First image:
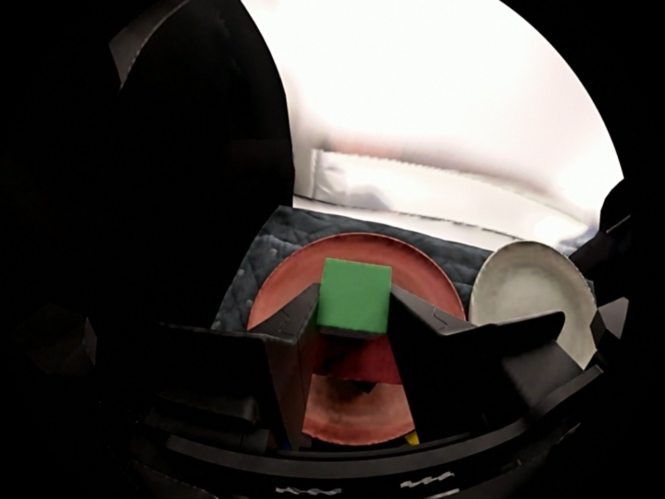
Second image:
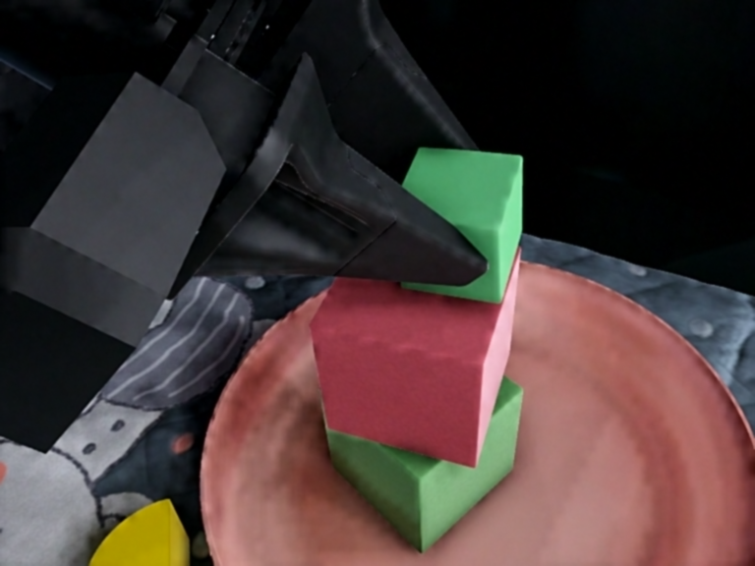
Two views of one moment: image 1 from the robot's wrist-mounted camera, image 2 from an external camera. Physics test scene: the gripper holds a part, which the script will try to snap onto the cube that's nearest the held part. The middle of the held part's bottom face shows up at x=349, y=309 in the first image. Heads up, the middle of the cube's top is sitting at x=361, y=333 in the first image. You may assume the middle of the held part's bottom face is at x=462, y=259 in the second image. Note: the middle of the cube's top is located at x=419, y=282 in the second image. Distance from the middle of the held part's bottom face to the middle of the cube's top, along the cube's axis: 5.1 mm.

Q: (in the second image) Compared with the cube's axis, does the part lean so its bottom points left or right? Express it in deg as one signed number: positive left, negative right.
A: -5
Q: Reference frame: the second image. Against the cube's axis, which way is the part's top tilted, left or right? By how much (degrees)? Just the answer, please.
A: left, 5°
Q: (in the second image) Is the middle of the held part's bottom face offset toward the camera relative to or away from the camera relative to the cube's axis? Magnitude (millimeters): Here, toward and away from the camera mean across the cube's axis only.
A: away, 4.6 mm
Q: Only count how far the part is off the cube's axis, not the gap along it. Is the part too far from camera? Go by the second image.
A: Yes
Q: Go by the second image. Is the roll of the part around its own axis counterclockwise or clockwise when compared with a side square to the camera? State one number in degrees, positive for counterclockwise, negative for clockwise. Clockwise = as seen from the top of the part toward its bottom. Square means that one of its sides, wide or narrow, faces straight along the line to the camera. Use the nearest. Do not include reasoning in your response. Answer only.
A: -18
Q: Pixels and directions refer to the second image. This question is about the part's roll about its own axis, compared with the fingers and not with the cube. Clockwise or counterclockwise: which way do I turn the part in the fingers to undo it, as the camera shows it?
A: counterclockwise
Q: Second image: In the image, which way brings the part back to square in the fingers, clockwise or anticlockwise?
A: anticlockwise
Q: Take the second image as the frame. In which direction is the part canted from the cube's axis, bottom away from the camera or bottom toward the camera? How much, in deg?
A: away, 6°
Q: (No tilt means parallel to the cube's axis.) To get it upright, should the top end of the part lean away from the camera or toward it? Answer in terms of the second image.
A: away
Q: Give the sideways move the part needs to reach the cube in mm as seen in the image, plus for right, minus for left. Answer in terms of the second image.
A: -12.4 mm
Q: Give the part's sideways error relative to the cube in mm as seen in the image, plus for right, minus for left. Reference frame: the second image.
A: +12.4 mm
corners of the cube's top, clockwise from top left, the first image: x=323, y=284, x=411, y=293, x=404, y=385, x=306, y=373
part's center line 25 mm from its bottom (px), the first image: x=354, y=296
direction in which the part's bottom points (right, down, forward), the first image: [-0.01, 0.46, 0.89]
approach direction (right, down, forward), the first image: [0.10, 0.52, 0.85]
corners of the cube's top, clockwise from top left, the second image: x=369, y=218, x=522, y=244, x=483, y=364, x=306, y=324
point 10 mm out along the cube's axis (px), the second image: x=419, y=256
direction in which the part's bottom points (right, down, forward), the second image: [0.15, 0.65, 0.74]
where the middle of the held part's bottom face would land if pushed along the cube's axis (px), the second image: x=462, y=272
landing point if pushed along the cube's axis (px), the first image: x=349, y=312
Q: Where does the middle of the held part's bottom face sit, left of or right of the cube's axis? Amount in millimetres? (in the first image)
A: left, 5.9 mm
